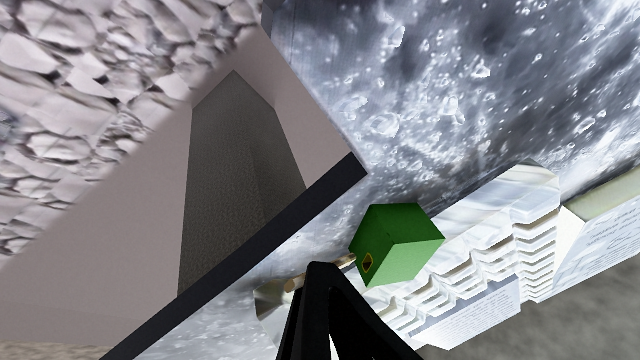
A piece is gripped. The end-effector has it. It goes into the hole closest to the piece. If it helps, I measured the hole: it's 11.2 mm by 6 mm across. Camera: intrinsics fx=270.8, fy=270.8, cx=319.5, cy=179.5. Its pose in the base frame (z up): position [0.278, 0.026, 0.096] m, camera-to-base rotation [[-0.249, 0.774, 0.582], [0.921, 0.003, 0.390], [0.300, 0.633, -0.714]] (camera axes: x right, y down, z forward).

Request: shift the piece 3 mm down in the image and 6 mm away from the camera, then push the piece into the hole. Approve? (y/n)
No. Swing the piece's tail end 11.1 degrees up in the image and 19.8 degrees away from the camera, pivoting on its leading end. Twist it 10.4 degrees counterclockwise, as seen from its tail end. Then make that move, and push it straight in.

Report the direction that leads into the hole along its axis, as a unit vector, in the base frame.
[0.00, 1.00, 0.00]

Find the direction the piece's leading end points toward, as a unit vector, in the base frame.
[0.18, 0.92, -0.34]

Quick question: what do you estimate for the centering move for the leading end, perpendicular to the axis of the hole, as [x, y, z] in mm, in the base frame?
[6.6, 0.0, -0.1]

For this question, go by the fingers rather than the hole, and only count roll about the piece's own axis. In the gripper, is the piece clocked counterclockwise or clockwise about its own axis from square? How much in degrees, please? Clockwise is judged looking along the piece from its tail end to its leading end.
Hard to tell from this view: probably between 17.0 degrees clockwise and 10.0 degrees counterclockwise. I'd look again from closer, or from another side.

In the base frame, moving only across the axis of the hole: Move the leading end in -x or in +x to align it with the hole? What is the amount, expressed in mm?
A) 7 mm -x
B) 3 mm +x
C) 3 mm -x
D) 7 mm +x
D

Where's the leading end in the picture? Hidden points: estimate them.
(350, 258)

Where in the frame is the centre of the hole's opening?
(367, 262)

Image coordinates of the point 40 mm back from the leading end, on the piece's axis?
(295, 283)

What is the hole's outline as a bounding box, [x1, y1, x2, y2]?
[362, 254, 371, 271]

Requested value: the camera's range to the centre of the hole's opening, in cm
17.1 cm

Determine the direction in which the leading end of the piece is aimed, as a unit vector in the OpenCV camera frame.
[0.70, -0.07, 0.71]

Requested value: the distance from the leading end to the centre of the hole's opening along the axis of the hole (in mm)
14 mm

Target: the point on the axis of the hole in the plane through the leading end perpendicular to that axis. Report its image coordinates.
(346, 265)

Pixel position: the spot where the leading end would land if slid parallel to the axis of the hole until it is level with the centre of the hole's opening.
(371, 256)

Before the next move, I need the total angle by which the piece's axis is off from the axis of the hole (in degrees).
22.6 degrees
